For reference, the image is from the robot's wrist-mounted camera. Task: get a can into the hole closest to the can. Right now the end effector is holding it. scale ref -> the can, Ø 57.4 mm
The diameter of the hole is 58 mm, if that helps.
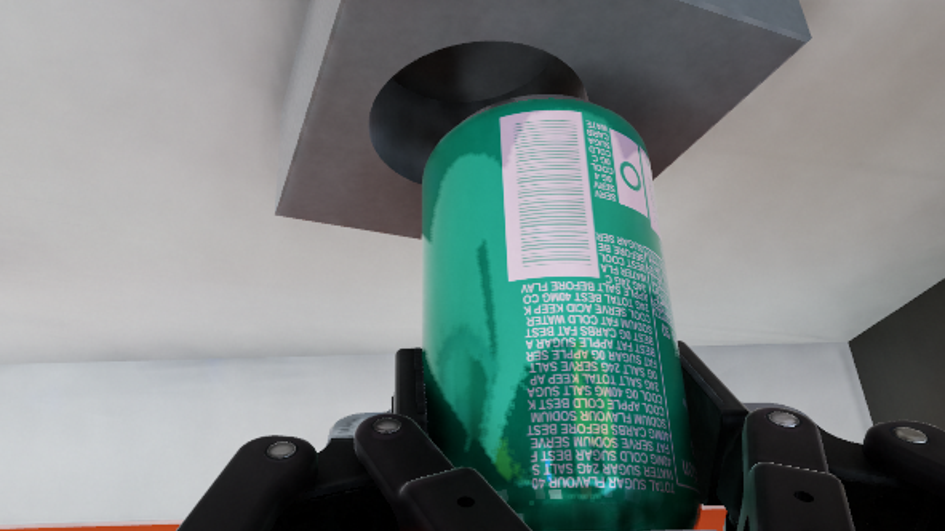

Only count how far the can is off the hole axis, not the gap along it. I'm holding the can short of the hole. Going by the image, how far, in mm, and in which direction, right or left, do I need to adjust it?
13 mm, left

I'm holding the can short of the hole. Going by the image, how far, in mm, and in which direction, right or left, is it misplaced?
13 mm, right

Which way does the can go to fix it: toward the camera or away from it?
Toward the camera, 3 mm.

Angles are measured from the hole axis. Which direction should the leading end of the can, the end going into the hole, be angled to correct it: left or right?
left

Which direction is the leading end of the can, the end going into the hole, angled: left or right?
right
